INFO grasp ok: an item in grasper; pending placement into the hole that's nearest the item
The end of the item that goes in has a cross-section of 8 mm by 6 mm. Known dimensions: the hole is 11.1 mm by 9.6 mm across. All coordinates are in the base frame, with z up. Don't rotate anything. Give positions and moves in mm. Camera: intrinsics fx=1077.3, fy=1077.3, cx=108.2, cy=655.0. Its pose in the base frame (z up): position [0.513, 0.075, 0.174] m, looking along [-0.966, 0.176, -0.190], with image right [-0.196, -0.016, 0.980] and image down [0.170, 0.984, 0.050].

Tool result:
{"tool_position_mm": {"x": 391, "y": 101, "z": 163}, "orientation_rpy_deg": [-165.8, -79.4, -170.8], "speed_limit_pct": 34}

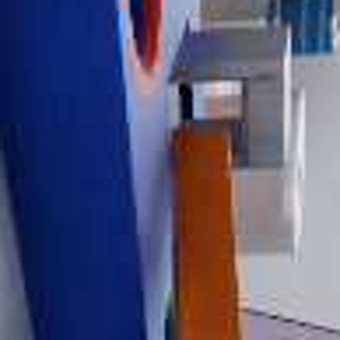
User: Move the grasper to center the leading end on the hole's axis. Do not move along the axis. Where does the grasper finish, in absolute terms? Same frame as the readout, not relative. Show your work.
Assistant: Now at {"x": 391, "y": 101, "z": 163}
Move by {"x": -1, "y": 1, "z": 0}
x: 391 - 1 = 390
y: 101 + 1 = 102
z: 163 + 0 = 163
Answer: {"x": 390, "y": 102, "z": 163}

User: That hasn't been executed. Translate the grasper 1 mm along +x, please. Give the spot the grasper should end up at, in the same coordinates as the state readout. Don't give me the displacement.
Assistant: {"x": 392, "y": 101, "z": 163}
